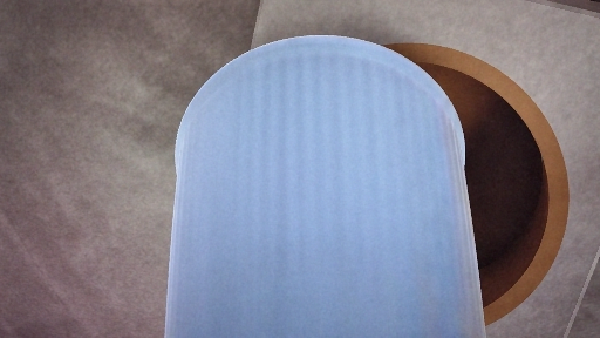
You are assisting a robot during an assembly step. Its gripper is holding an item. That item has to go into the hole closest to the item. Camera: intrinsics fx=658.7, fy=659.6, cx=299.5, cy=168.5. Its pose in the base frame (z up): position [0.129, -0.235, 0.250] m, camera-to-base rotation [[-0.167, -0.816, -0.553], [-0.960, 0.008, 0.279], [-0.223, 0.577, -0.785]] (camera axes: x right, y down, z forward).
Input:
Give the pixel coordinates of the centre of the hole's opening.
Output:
[405, 198]
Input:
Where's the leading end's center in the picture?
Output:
[319, 167]
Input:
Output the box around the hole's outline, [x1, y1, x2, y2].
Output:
[277, 61, 548, 323]
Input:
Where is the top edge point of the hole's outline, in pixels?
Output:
[409, 61]
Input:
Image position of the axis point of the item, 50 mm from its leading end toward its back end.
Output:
[322, 293]
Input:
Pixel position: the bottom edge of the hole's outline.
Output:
[400, 323]
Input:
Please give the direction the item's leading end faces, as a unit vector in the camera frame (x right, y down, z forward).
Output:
[0.01, -0.59, 0.81]
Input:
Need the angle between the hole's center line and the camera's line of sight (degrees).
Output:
17°
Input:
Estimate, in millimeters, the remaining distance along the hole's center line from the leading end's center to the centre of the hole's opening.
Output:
20.9 mm
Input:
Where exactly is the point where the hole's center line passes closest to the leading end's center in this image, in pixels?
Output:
[394, 216]
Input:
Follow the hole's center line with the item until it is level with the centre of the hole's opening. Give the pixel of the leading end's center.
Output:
[336, 154]
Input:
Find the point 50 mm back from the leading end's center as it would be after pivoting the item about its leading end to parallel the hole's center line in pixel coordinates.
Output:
[259, 214]
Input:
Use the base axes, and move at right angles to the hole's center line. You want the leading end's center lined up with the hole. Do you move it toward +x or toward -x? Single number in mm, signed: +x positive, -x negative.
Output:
-13.1
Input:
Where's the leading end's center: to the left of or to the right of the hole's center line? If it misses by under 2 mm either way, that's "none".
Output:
left
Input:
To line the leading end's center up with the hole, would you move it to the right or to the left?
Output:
right
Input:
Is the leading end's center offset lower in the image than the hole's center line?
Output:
no
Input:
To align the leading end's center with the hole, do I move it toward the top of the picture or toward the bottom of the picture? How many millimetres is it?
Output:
down, 12.9 mm
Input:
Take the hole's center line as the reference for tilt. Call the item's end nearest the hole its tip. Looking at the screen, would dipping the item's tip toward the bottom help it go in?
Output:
Yes
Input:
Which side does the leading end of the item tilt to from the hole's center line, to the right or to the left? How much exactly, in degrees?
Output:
left, 15°
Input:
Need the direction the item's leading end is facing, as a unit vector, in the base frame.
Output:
[0.03, 0.21, -0.98]
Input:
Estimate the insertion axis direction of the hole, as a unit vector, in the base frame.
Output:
[-0.39, -0.02, -0.92]
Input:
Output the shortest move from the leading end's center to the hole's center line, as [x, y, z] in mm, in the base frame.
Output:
[-13.1, -21.5, 6.1]
